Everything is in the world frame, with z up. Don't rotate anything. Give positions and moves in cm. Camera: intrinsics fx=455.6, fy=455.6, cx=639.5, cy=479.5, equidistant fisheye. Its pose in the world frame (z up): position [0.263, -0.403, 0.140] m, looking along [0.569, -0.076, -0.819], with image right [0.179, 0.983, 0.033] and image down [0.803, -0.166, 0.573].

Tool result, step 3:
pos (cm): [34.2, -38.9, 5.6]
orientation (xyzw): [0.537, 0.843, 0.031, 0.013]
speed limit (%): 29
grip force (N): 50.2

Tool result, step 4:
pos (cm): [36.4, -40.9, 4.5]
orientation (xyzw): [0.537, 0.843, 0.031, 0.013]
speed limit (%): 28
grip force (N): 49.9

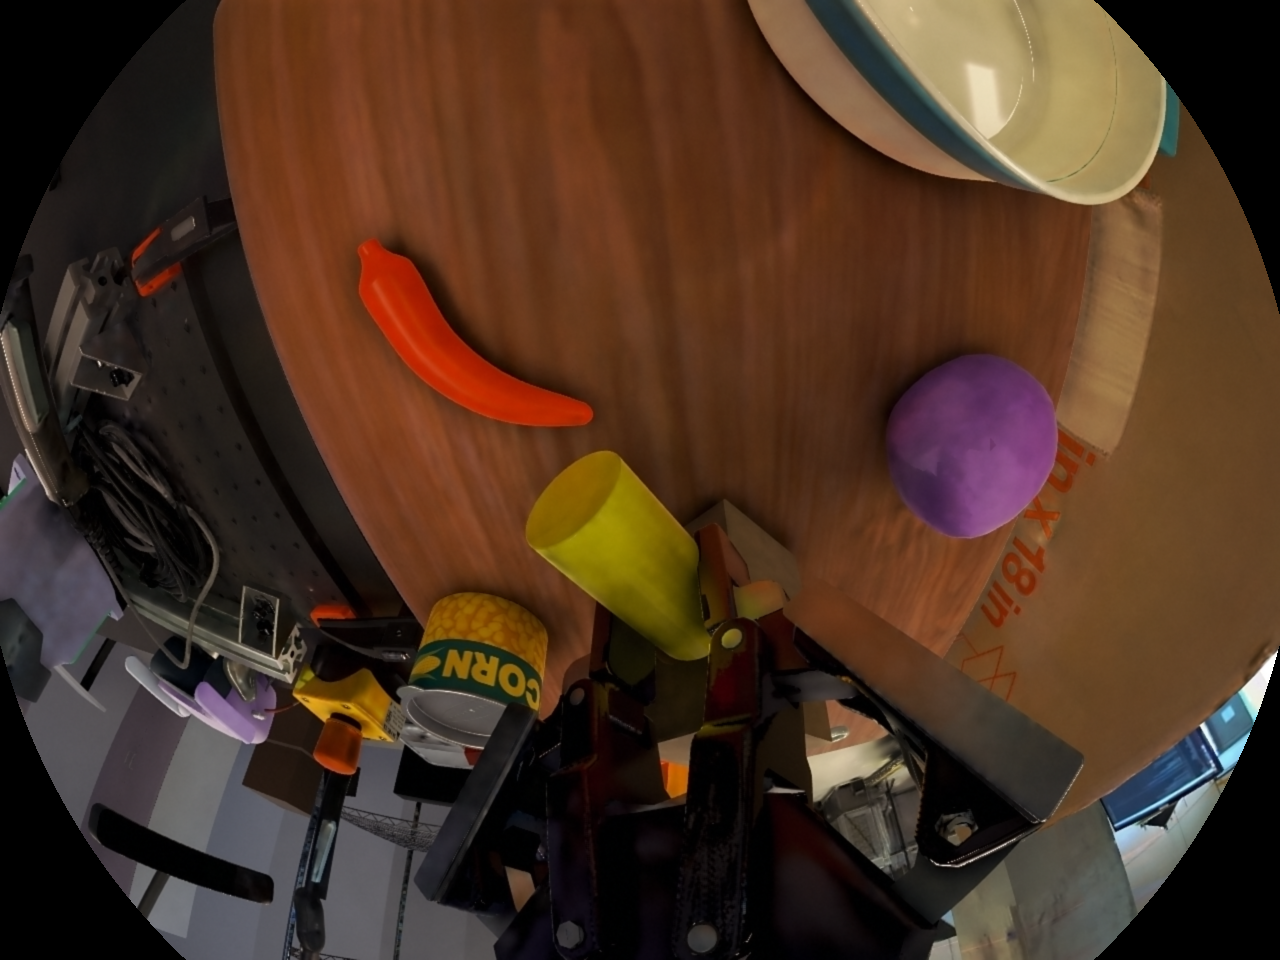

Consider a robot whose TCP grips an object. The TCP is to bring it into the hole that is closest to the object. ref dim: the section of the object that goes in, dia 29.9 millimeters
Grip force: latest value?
49.9 N
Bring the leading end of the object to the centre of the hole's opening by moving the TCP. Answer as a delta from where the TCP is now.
[1.1, -0.5, -0.7]
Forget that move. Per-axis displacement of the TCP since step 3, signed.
[2.2, -2.0, -1.1]
